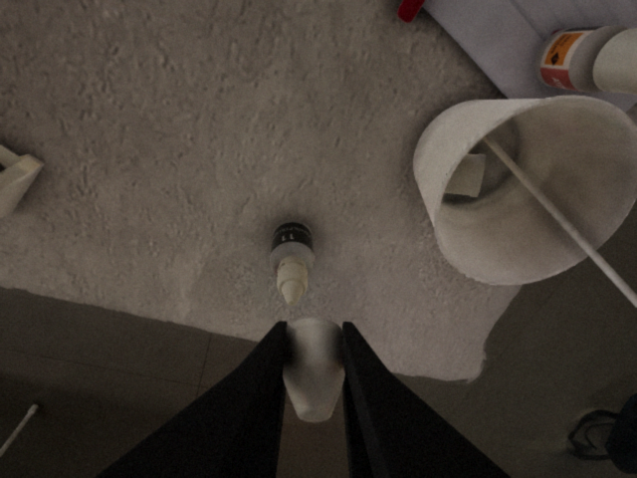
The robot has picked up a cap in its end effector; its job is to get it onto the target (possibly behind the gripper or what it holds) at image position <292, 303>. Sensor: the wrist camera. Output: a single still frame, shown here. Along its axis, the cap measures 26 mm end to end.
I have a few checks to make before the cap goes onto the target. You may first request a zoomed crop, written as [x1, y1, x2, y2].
[190, 238, 430, 478]
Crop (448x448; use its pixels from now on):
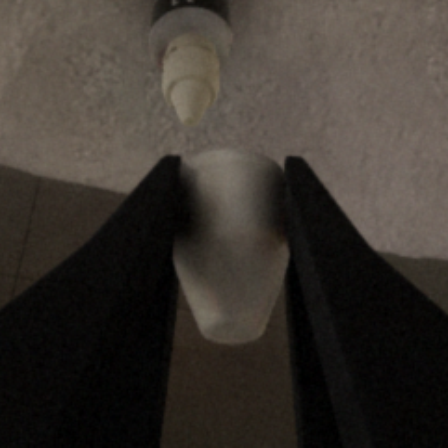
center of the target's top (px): (190, 122)
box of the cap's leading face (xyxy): [174, 147, 285, 208]
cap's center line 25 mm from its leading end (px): (232, 329)
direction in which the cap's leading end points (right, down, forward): [-0.03, -0.67, 0.74]
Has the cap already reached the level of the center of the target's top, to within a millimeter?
no
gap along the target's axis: 26.2 mm
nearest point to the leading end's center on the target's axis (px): (185, 216)
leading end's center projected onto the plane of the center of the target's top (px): (227, 88)
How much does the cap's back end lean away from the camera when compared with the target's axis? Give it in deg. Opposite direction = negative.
13
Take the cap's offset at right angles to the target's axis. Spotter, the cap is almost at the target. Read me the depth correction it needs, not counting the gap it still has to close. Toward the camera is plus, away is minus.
-9.3 mm
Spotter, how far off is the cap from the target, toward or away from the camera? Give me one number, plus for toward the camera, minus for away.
+9.3 mm
